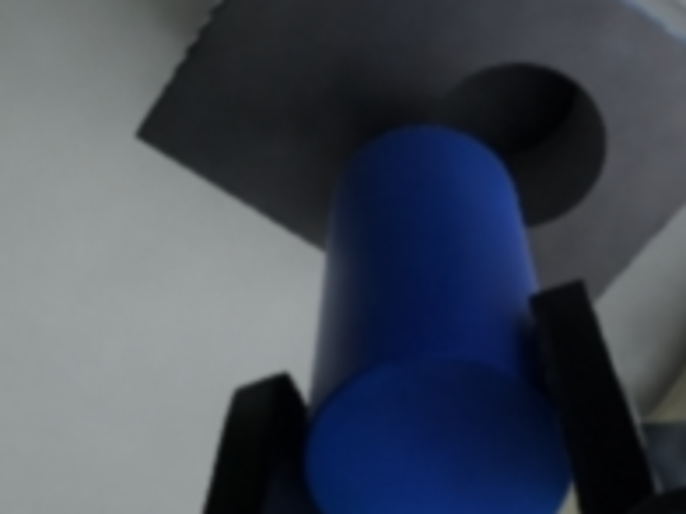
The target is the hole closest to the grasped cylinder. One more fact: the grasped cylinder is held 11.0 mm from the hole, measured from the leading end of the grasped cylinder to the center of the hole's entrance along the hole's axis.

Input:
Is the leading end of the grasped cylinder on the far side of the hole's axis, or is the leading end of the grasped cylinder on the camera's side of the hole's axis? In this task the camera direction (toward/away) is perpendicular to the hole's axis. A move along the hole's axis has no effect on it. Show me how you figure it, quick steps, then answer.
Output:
Leading end at [423, 208], hole at [514, 148]
Gap along the axis ≈ 11.0 mm
Pushed straight in, it lands at [422, 179]
Its miss has a component of 19.3 px away from the camera
Scale that way ≈ 5.35 px/mm
Offset = 19.3 / 5.35 = 3.6 mm
So: far side

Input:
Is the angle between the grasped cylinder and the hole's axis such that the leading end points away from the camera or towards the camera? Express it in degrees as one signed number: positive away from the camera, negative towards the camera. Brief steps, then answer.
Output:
If it were straight, the grasped cylinder would be seen about 27° from end-on
It's seen about 29° from end-on
Its tail end leans 29 - 27 = 2° away from the camera, so its leading end points towards the camera
So: -2
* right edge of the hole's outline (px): [606, 137]
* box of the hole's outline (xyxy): [423, 63, 606, 229]
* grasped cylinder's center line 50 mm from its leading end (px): [433, 413]
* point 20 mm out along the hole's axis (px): [527, 202]
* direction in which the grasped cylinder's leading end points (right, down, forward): [0.06, -0.39, 0.92]
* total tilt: 1 degree
